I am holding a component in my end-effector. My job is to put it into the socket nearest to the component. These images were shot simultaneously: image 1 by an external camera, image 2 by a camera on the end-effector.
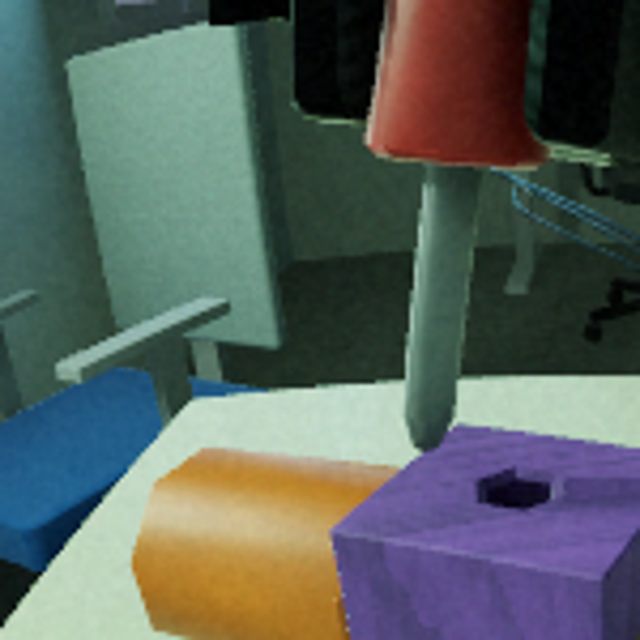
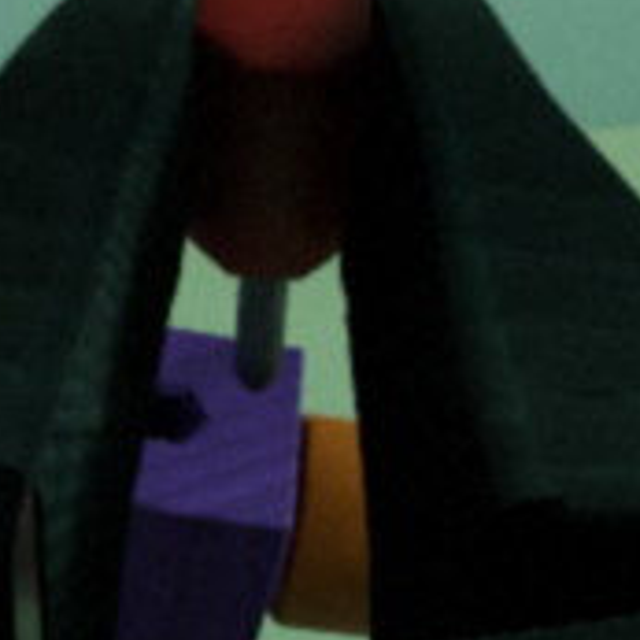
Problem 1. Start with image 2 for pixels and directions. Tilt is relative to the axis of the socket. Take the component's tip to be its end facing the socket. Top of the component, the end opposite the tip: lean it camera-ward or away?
Away

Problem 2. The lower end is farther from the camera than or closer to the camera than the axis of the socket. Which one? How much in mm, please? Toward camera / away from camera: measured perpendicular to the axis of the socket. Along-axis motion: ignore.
2 mm farther

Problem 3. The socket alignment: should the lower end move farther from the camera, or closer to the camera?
Closer

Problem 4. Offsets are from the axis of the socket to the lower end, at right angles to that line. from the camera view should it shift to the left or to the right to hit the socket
to the left

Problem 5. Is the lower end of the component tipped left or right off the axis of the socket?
Right

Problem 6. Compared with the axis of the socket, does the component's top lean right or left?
Left
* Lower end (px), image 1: (425, 448)
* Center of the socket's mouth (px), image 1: (519, 487)
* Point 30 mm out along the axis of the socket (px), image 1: (499, 127)
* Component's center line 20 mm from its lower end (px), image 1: (450, 211)
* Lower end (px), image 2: (256, 384)
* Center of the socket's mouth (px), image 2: (162, 411)
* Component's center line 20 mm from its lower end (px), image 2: (266, 250)
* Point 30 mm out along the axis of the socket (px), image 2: (213, 162)
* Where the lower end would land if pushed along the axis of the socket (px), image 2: (249, 410)
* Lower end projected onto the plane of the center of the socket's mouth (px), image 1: (429, 486)

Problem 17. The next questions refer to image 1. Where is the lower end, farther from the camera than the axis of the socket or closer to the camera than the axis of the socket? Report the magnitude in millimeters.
2 mm farther

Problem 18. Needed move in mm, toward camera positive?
2 mm

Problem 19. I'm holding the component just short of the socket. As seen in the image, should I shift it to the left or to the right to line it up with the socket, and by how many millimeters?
To the right, 7 mm
